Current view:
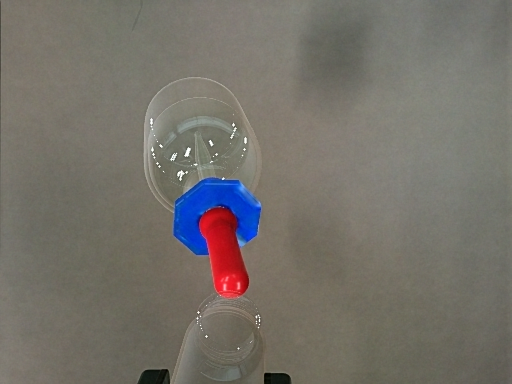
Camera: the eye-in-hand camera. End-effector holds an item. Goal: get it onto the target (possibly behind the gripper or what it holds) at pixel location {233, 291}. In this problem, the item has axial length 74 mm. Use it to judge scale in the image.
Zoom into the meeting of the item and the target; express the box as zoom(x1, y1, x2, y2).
zoom(110, 224, 270, 384)
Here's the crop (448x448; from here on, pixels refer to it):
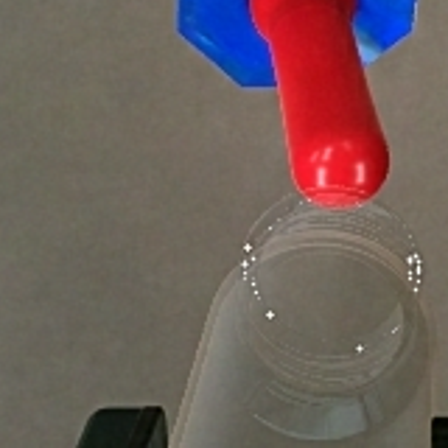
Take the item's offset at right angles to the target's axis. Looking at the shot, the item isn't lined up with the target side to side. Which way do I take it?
Right
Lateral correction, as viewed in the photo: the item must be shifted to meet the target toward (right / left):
Right
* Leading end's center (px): (332, 270)
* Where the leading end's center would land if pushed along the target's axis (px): (326, 238)
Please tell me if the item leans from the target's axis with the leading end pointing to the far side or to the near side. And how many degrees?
Far side, 21°
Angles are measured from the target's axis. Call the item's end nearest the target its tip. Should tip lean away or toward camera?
toward
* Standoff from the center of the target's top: 0.6 cm
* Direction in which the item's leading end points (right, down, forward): [0.02, -0.21, 0.98]
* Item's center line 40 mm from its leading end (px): (308, 441)
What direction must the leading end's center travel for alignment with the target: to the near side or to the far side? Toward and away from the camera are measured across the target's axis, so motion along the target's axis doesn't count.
Near side
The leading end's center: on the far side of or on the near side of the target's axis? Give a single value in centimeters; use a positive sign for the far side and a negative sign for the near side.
0.8
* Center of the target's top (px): (346, 187)
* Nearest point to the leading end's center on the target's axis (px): (354, 219)
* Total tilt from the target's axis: 22°
